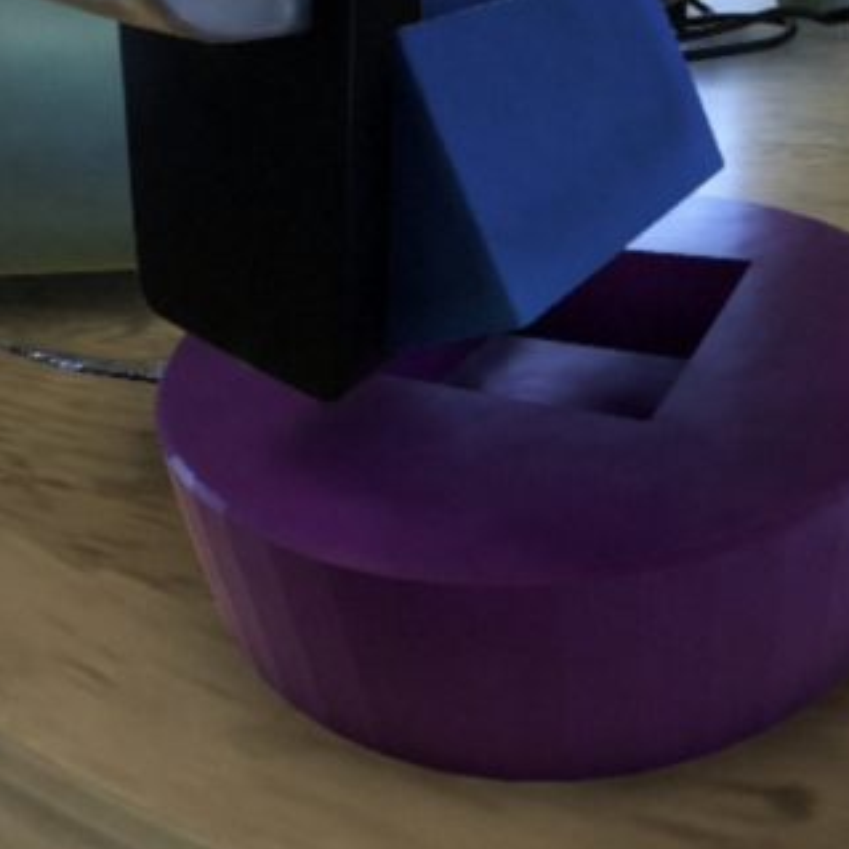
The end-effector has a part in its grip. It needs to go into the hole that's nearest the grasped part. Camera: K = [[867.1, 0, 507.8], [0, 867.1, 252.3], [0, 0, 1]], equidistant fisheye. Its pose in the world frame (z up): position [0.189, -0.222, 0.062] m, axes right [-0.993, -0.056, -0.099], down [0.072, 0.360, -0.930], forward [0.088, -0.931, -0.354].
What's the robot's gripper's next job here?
Tilt the part's back end 17° right and 10° closer to the camera, pivoting on its bottom. Roll it 8° counterclockwise, as seen from its back end. Shift the part 5 mm right and 16 mm farther from the camera. Then slide it straight in.

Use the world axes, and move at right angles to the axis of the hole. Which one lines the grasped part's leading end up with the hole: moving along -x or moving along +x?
-x

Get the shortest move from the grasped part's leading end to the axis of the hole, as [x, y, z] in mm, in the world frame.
[-3.6, -15.9, 0.0]

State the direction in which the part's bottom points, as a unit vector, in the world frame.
[-0.30, 0.14, -0.94]

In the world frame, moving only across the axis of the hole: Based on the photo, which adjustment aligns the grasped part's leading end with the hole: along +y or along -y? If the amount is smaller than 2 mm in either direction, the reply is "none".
-y

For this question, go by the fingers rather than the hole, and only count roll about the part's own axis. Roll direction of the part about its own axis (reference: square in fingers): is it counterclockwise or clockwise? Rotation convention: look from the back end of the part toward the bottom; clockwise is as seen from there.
clockwise

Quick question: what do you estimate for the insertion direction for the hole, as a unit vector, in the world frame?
[0.00, 0.00, -1.00]

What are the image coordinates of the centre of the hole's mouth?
(546, 307)

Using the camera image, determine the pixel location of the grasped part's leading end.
(490, 269)

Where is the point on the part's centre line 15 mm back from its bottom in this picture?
(420, 105)

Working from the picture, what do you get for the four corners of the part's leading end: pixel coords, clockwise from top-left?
(251, 373), (470, 237), (727, 166), (526, 329)

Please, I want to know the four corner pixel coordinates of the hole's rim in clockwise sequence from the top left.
(308, 358), (481, 236), (753, 260), (652, 422)

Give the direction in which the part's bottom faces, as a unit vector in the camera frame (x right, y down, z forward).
[0.39, 0.91, 0.17]

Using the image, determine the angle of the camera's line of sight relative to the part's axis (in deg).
80

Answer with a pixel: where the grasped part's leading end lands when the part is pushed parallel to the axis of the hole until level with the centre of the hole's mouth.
(503, 383)

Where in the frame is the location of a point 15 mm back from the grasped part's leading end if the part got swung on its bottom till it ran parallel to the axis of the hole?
(470, 95)

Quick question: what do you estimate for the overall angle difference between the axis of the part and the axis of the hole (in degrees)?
20
